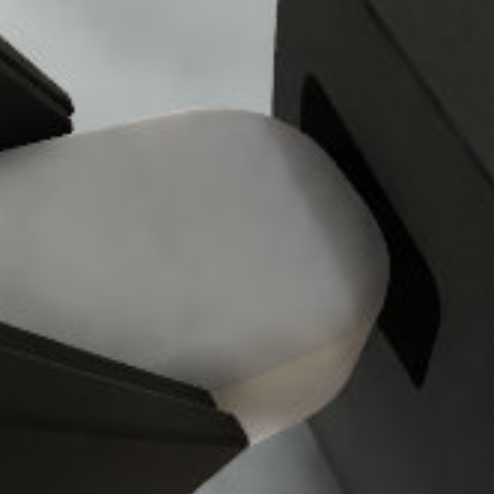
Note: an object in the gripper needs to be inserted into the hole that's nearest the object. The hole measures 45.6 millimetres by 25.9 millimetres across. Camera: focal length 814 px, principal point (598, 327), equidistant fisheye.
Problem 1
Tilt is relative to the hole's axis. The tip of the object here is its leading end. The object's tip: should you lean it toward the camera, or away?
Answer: toward
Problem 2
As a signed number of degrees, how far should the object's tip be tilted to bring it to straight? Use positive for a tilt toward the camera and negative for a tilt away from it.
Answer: +15°
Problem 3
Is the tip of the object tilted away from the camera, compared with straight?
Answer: Yes
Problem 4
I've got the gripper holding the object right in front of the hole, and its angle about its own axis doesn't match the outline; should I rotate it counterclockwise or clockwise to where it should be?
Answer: Rotate it 2° counterclockwise.
